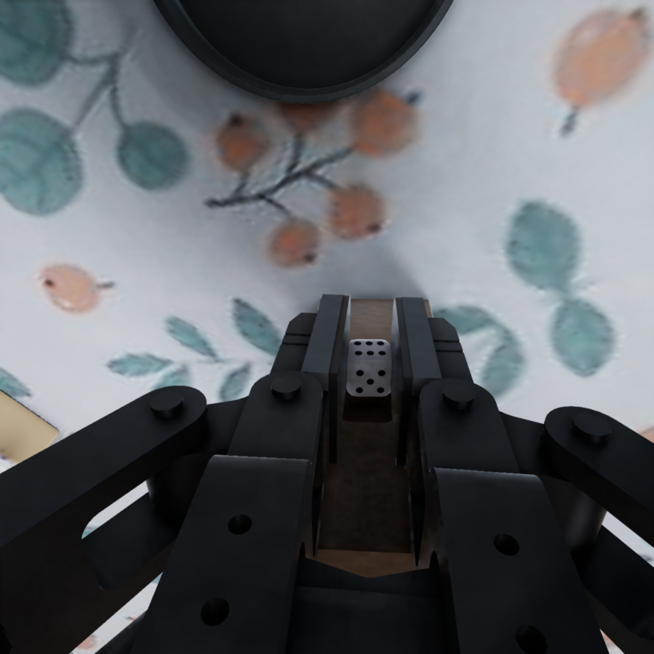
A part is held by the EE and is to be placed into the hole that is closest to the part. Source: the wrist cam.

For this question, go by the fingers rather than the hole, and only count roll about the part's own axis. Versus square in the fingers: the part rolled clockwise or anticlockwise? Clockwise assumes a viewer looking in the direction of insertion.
anticlockwise

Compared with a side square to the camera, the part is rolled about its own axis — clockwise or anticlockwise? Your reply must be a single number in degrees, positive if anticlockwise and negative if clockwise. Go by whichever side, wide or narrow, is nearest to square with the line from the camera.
+5

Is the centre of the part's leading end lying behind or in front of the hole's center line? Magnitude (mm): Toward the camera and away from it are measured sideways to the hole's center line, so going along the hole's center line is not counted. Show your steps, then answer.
Leading end at (367,386), hole at (366,403)
Gap along the axis ≈ 1.9 mm
Pushed straight in, it lands at (367,391)
Its miss has a component of 11.7 px away from the viewer
Scale that way ≈ 2.4 px/mm
Offset = 11.7 / 2.4 = 4.9 mm
So: 4.9 mm behind

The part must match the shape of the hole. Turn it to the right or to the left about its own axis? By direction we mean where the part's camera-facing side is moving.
left

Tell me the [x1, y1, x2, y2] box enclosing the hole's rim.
[337, 385, 395, 422]

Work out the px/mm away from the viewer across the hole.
2.5

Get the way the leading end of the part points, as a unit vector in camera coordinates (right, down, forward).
[0.01, 0.86, 0.51]

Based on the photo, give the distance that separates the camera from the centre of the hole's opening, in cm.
12.4 cm

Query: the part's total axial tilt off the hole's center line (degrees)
1
